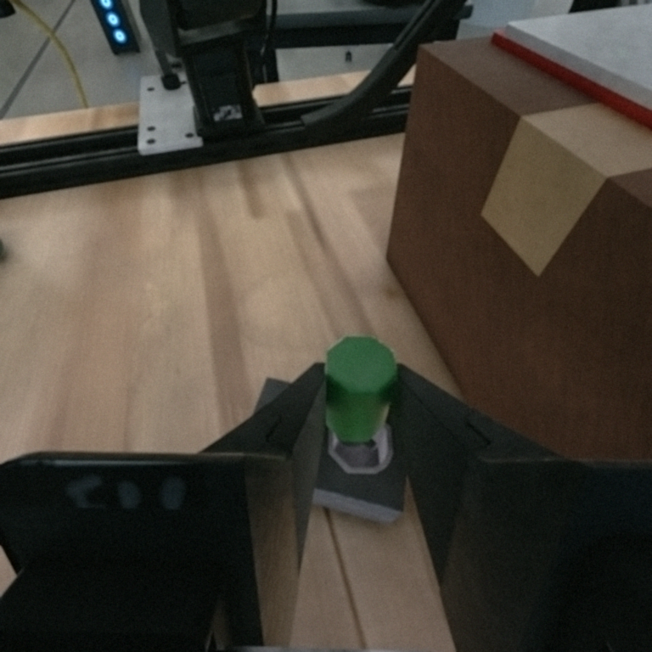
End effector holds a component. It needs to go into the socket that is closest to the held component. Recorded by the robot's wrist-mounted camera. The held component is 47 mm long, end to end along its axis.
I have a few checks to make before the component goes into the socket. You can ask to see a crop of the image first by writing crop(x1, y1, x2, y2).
crop(270, 350, 470, 550)
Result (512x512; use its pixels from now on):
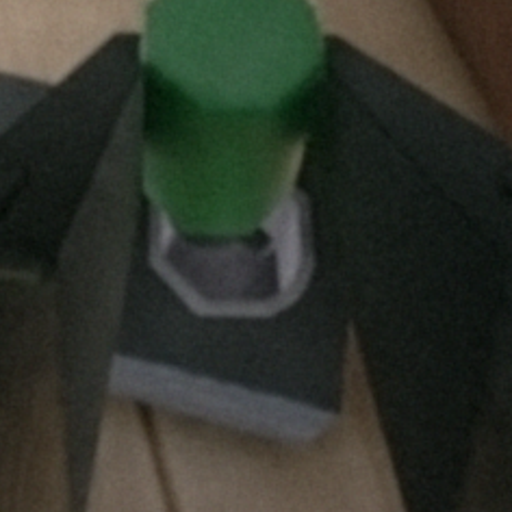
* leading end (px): (210, 209)
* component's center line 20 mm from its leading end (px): (218, 145)
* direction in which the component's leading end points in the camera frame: [0.00, 0.66, 0.75]
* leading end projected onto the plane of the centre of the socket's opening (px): (209, 216)
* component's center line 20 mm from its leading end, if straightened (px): (215, 160)

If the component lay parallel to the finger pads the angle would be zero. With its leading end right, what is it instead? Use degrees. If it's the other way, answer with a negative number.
-0.1

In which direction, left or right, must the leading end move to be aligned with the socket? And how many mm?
3.5 mm right

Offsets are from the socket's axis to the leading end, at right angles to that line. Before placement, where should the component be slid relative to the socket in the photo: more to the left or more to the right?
It should be slid more to the right.

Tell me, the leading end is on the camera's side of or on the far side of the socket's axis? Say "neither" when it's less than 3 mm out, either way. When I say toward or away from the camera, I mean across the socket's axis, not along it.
neither

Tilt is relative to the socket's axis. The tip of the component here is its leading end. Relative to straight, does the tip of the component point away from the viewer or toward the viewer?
toward

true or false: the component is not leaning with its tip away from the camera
true
